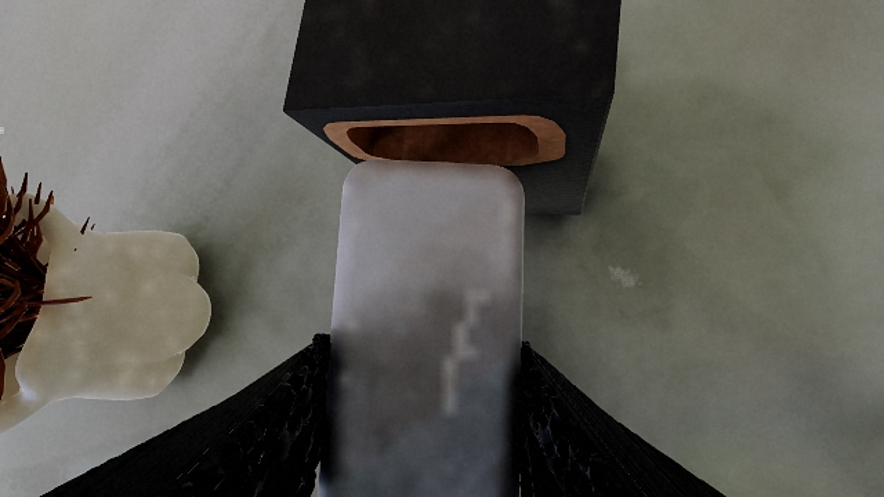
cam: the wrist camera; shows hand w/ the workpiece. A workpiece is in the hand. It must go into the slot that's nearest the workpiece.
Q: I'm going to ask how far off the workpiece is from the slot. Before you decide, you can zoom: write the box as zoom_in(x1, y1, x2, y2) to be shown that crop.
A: zoom_in(230, 17, 710, 497)
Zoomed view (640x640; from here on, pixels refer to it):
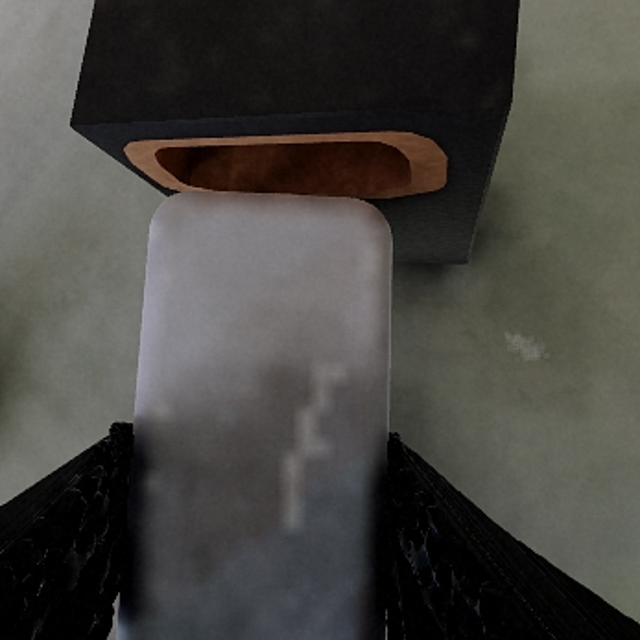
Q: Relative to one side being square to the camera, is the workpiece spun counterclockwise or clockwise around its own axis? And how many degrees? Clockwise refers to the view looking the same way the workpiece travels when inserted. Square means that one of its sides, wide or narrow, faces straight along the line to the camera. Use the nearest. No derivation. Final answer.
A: 1 degree counterclockwise
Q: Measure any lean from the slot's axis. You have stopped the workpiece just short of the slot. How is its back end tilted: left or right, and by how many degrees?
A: Right, 5°
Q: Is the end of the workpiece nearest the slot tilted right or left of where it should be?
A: left
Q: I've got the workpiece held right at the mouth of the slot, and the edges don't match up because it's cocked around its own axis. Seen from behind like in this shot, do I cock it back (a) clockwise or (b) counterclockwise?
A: b
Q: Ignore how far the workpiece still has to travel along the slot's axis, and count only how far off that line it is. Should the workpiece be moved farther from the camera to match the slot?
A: No
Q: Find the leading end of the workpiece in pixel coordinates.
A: (273, 199)
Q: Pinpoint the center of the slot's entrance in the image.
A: (279, 171)
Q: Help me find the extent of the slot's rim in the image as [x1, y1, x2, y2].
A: [156, 141, 412, 193]
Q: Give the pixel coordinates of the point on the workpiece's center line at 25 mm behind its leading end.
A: (267, 314)
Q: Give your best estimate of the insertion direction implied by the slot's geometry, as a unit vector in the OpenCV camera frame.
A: [0.13, -0.98, 0.12]
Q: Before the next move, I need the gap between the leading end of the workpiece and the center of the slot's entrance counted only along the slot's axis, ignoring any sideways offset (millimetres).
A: 4.1
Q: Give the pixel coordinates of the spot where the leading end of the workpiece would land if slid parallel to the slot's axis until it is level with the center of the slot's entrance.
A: (276, 181)
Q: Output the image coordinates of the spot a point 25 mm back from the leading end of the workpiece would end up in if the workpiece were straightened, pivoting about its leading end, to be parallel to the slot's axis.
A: (257, 313)
